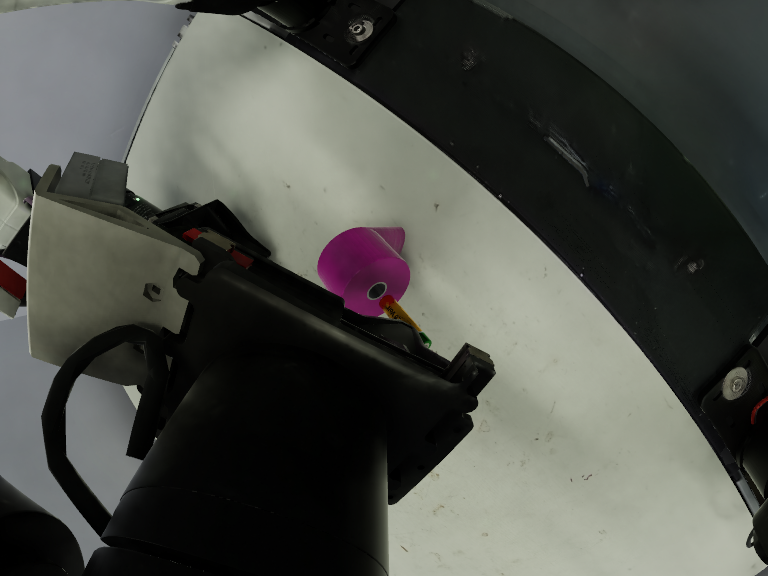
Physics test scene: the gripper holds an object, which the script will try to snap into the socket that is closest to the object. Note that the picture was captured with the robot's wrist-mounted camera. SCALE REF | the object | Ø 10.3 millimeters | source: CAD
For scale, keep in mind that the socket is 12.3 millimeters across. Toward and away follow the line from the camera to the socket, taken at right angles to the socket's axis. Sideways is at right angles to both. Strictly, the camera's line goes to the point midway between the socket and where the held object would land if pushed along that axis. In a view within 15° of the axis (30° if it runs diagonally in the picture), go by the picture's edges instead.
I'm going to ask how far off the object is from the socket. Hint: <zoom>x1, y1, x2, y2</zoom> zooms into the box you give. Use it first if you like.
<zoom>330, 250, 430, 350</zoom>
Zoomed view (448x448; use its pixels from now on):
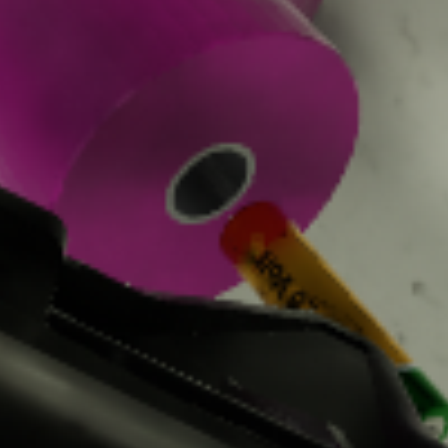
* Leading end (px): (249, 228)
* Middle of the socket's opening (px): (210, 184)
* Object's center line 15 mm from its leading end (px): (306, 295)
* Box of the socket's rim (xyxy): [173, 149, 248, 217]
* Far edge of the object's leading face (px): (263, 245)
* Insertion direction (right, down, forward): [-0.51, -0.62, 0.60]
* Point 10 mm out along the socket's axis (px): (246, 228)
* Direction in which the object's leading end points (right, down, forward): [-0.50, -0.58, 0.64]
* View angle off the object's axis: 52 degrees
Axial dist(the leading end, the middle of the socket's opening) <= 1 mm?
No
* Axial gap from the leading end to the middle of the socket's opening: 10.2 mm
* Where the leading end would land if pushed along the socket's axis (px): (212, 182)
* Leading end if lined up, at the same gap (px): (247, 229)
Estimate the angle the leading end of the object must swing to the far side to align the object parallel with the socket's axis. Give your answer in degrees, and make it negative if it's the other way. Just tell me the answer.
-3
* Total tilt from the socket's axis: 3 degrees
